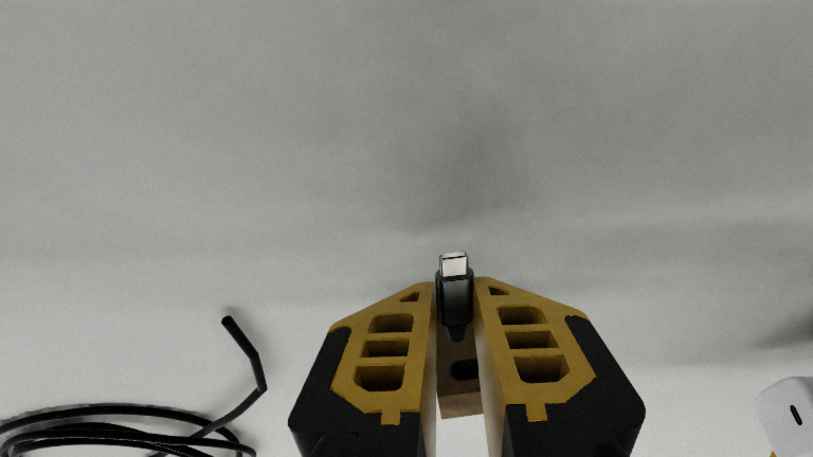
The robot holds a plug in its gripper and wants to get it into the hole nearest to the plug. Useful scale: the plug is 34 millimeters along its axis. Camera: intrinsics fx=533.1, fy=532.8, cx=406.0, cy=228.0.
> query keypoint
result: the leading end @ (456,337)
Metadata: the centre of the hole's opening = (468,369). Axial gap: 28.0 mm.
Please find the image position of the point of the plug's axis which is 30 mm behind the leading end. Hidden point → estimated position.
(453,266)

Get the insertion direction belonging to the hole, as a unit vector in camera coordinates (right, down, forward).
[0.12, 0.60, 0.79]

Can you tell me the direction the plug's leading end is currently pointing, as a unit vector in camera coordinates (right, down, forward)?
[0.08, 0.80, 0.60]

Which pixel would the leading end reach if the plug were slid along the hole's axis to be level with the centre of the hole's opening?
(460,371)

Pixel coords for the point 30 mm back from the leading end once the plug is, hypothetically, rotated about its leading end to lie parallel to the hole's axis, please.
(452,289)

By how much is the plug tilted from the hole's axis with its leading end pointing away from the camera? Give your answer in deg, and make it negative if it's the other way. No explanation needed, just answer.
-16

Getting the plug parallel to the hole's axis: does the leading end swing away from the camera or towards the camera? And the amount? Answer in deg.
away, 16°

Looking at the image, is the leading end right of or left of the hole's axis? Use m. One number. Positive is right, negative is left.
-0.003

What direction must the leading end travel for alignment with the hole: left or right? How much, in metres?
right, 0.003 m

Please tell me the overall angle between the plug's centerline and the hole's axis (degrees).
16°
